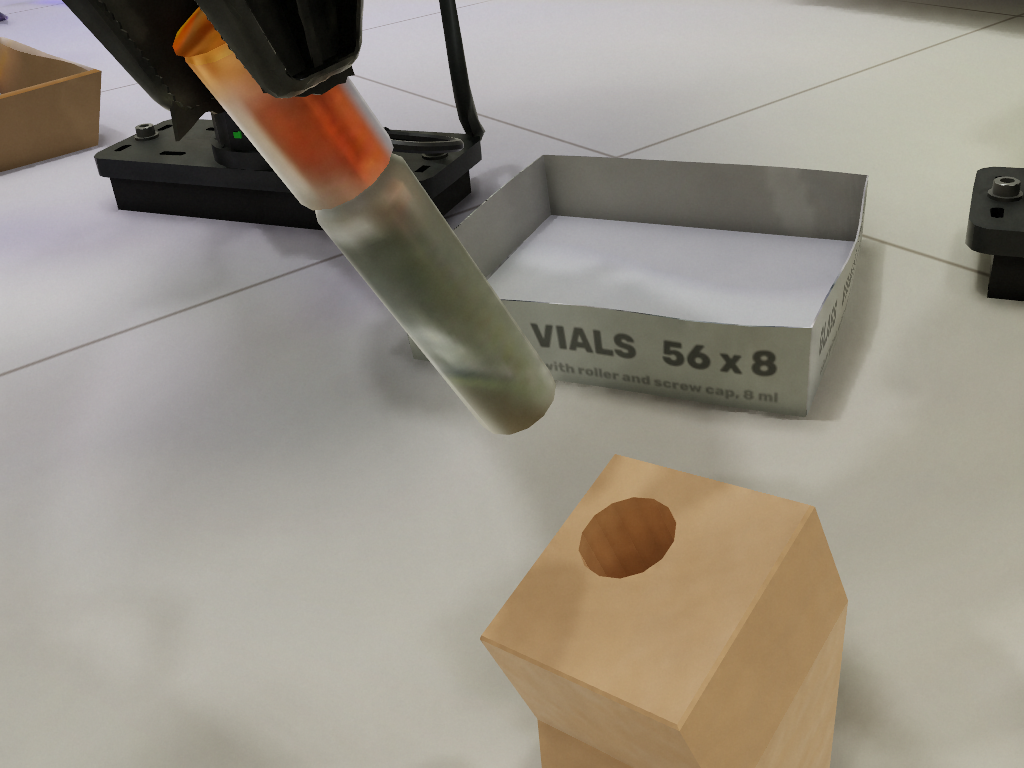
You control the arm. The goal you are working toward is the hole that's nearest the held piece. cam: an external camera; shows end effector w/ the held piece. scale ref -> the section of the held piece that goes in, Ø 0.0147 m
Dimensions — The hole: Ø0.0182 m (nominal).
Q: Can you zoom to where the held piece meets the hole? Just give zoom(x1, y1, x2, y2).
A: zoom(240, 70, 790, 620)
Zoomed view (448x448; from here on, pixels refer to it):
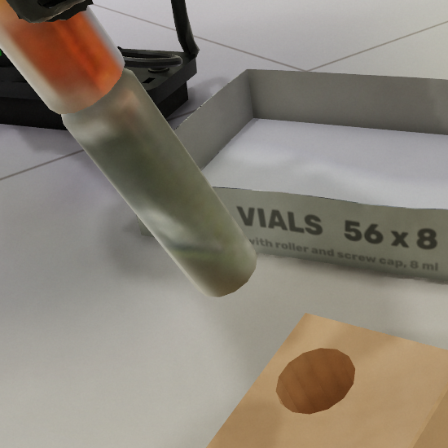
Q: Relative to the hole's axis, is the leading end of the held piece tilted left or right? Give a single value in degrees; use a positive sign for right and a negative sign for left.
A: 5
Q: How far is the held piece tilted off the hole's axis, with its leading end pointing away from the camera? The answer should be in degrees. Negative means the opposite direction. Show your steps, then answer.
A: If it were straight, the held piece would be seen about 53° from end-on
It's seen about 46° from end-on
Its tail end leans 53 - 46 = 7° towards the camera, so its leading end points away from the camera
So: 7
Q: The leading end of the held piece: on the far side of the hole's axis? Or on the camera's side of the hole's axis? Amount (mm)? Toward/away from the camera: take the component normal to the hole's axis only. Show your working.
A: Leading end at (227, 270), hole at (315, 380)
Gap along the axis ≈ 29.0 mm
Pushed straight in, it lands at (276, 359)
Its miss has a component of 35.8 px away from the camera
Scale that way ≈ 3.22 px/mm
Offset = 35.8 / 3.22 = 11.1 mm
So: 11.1 mm to the far side
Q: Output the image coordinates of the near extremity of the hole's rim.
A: (330, 407)
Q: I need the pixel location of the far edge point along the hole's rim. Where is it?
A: (300, 354)
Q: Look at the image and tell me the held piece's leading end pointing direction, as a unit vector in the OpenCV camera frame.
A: [0.44, 0.59, 0.68]
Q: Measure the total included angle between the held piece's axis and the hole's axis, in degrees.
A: 9
